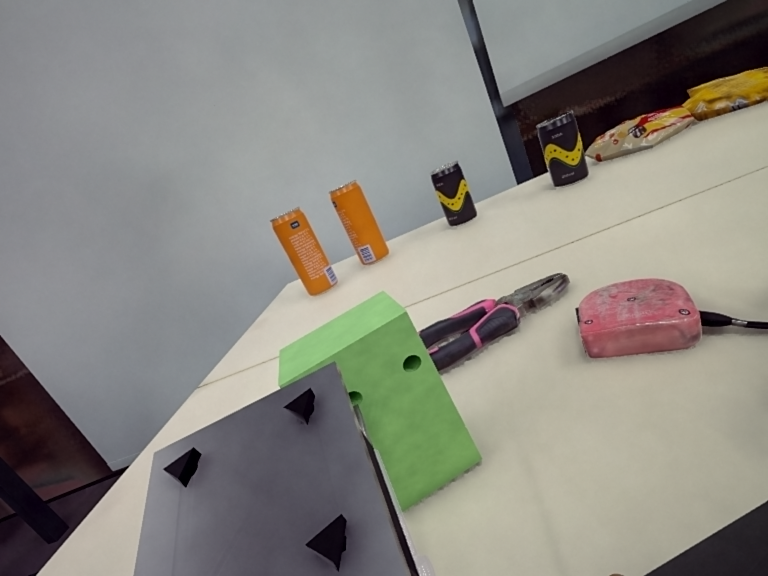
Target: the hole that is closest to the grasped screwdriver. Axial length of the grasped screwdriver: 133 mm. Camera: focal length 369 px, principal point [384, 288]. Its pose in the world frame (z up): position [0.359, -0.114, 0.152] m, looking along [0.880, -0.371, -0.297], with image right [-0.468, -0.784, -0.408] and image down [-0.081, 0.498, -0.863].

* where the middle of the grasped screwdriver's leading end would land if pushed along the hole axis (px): [352, 400]
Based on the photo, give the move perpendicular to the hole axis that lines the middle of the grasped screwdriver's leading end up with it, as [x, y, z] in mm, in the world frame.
[0.0, -0.1, 0.0]
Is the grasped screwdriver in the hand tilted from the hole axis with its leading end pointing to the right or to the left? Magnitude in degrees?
0 deg
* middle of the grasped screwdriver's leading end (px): [354, 405]
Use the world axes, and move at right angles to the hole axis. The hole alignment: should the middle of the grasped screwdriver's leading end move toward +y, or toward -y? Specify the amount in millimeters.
-y, 0.1 mm
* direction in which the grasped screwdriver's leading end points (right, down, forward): [-0.34, -0.53, 0.78]
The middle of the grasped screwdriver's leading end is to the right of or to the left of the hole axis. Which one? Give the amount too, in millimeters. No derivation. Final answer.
left, 0.1 mm
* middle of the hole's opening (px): [352, 400]
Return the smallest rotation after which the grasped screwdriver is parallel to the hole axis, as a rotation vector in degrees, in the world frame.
[5, 21, 3]
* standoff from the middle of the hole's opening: 4.8 mm
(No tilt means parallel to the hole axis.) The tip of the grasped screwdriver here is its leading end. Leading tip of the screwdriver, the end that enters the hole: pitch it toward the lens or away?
Away
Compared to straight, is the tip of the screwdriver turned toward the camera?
Yes
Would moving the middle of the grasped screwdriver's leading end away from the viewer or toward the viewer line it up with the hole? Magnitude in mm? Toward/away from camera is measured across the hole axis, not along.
0.0 mm
